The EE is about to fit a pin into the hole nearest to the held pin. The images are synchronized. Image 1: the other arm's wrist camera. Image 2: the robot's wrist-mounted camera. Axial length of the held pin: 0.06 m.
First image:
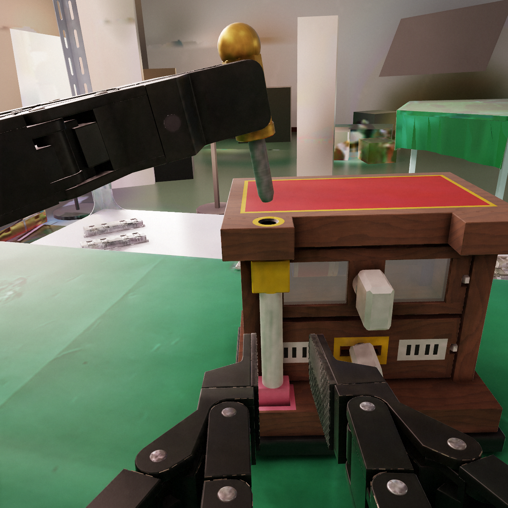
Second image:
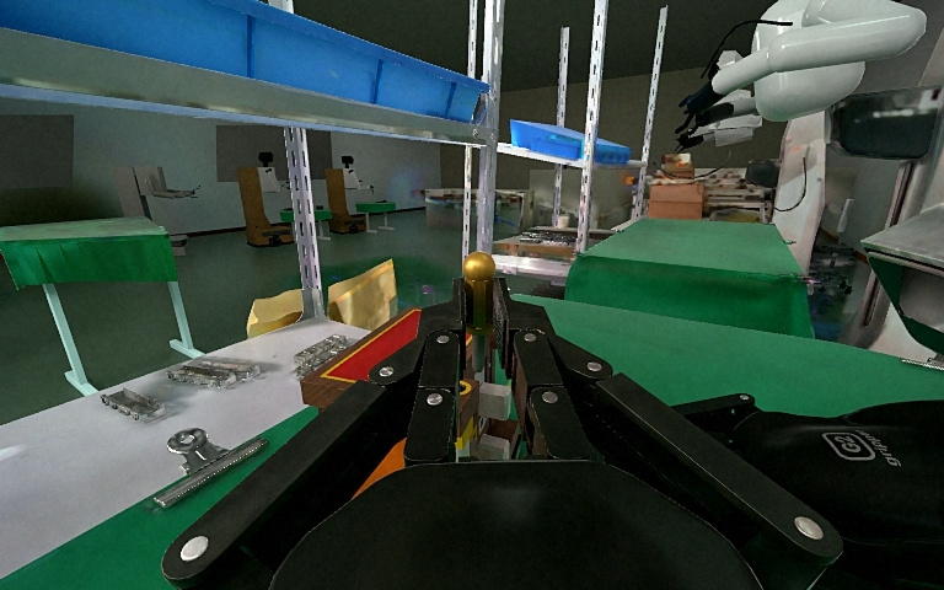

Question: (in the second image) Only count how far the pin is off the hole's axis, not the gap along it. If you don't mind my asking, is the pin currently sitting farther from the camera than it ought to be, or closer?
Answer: closer
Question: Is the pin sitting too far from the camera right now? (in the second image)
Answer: No
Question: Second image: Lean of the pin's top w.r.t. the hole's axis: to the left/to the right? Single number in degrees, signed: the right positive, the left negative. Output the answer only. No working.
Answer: 0
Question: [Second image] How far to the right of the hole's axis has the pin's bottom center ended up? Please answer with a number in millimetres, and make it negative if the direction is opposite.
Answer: 9.8
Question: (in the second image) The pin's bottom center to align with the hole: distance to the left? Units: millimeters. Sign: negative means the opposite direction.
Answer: 9.8
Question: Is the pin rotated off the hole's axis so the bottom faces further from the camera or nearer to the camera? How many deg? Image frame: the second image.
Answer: 9° further
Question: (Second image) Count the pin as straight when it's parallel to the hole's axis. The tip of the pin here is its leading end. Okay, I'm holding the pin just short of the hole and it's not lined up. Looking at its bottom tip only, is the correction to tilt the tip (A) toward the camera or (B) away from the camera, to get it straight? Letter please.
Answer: A
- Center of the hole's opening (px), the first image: x=268, y=221
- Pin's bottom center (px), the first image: x=267, y=200
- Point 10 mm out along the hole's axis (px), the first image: x=267, y=197
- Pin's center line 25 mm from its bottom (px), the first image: x=255, y=133
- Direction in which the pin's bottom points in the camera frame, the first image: [0.18, 0.89, 0.43]
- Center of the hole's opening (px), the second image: x=458, y=387
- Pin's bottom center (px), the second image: x=478, y=370
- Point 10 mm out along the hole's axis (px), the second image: x=457, y=369
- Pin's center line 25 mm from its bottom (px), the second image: x=478, y=325
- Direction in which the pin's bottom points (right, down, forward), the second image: [0.00, 0.89, 0.45]
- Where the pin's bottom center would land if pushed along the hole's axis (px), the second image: x=478, y=391
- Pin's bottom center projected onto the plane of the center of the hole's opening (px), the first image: x=268, y=230
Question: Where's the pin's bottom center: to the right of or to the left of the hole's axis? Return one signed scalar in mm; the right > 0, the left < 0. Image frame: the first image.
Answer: -0.2
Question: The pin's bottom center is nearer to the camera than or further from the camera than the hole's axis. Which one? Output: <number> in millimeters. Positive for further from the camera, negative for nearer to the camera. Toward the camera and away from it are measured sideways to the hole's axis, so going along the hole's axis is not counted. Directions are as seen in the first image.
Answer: -10.5
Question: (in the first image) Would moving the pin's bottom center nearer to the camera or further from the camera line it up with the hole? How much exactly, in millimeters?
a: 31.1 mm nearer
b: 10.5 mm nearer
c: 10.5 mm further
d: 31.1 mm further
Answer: c
